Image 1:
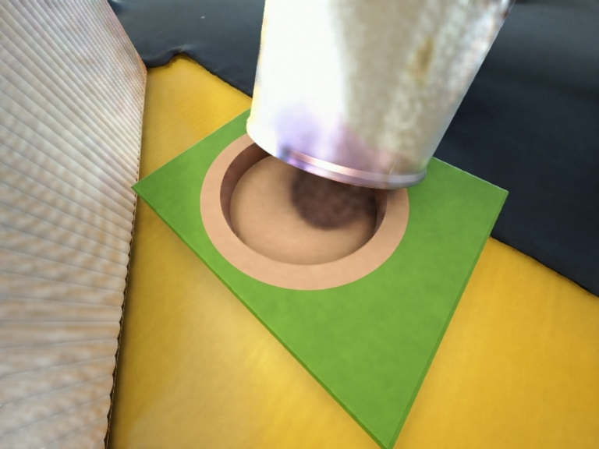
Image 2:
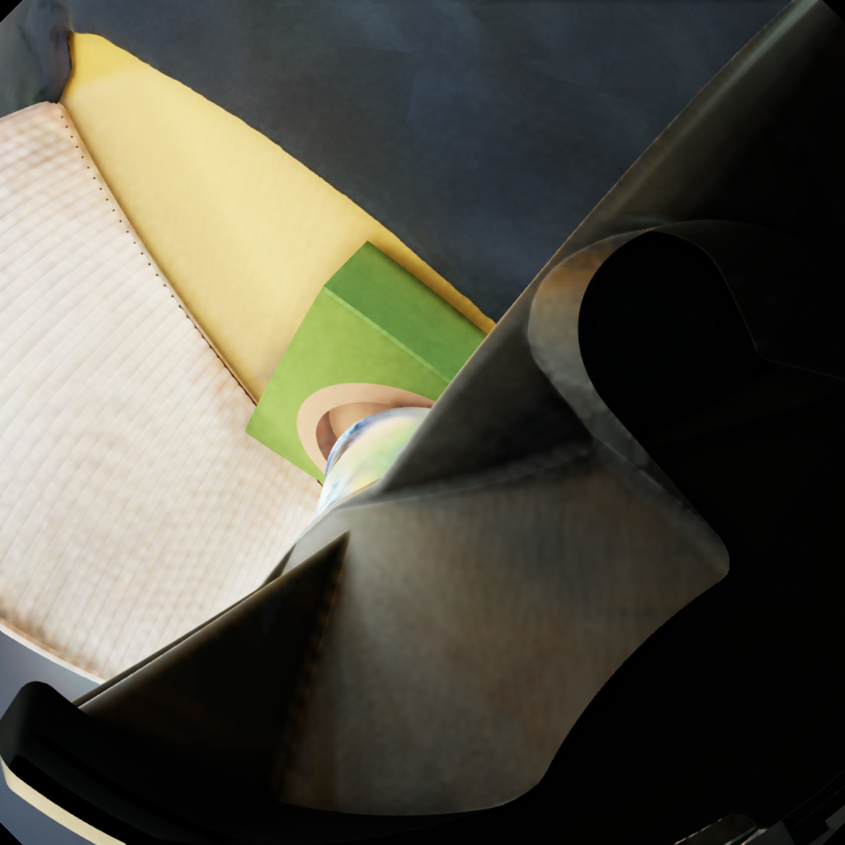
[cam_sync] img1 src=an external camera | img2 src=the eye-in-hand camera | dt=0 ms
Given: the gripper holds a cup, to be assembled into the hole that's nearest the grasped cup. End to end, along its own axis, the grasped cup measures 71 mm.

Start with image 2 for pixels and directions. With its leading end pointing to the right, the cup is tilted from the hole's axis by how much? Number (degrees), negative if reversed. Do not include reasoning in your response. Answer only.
-6

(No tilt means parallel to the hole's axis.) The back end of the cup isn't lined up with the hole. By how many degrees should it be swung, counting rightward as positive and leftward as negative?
-6°

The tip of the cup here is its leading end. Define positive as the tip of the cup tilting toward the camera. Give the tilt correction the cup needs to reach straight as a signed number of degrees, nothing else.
25

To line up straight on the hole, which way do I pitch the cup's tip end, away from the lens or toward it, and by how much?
Toward the lens, 25°

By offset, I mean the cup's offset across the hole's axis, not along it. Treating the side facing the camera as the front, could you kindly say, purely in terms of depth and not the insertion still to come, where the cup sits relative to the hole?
In front of it

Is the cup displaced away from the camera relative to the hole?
No
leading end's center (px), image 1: [333, 144]
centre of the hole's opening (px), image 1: [301, 184]
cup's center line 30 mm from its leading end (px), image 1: [367, 36]
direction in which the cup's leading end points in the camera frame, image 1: [-0.20, 0.75, 0.63]
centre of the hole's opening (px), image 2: [400, 467]
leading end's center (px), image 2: [419, 493]
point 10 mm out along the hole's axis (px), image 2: [392, 489]
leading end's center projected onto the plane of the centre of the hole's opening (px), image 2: [430, 461]
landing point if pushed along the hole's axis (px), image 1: [329, 169]
